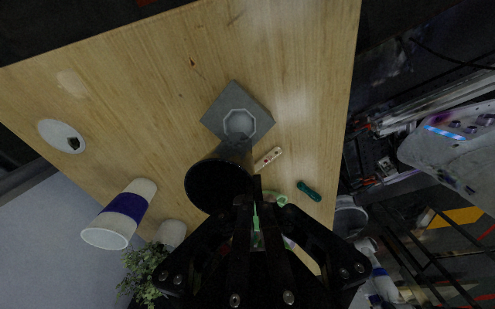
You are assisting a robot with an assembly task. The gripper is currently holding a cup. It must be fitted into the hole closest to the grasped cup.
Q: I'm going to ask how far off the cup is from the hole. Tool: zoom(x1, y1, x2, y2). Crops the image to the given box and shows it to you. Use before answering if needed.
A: zoom(150, 80, 300, 230)
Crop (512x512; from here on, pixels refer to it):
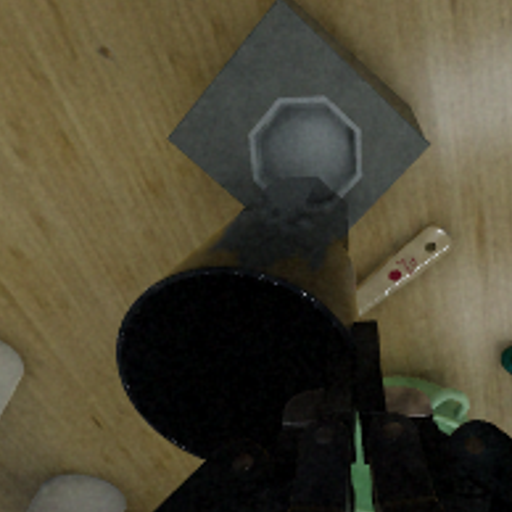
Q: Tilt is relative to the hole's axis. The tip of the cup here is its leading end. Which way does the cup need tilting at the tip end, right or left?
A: Left
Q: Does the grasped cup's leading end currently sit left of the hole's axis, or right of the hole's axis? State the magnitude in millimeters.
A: 2 mm left
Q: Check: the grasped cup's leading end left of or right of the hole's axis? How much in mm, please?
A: 2 mm left
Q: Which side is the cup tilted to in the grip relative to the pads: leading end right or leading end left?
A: Right
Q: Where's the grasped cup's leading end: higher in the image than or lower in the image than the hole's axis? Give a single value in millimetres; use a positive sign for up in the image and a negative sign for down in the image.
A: -34
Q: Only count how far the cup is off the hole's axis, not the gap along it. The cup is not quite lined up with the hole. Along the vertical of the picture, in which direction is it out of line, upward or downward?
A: Downward
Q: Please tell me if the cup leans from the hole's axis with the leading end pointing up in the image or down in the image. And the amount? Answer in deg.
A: 9° up
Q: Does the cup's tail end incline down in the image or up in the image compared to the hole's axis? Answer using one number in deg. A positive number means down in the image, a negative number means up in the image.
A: 9
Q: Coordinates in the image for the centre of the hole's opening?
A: x=305, y=155
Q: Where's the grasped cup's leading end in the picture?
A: x=302, y=221
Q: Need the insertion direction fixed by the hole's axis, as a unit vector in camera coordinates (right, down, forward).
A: [0.04, -0.29, 0.96]
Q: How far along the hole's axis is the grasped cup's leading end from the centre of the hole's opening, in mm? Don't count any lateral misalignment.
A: Hard to tell from nearly end-on: about 2 to 31 mm. A look from the side would settle it.
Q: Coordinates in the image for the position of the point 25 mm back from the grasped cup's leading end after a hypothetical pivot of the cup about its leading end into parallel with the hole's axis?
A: x=297, y=233
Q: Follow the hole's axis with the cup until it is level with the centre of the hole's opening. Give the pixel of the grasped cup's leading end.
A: x=303, y=217
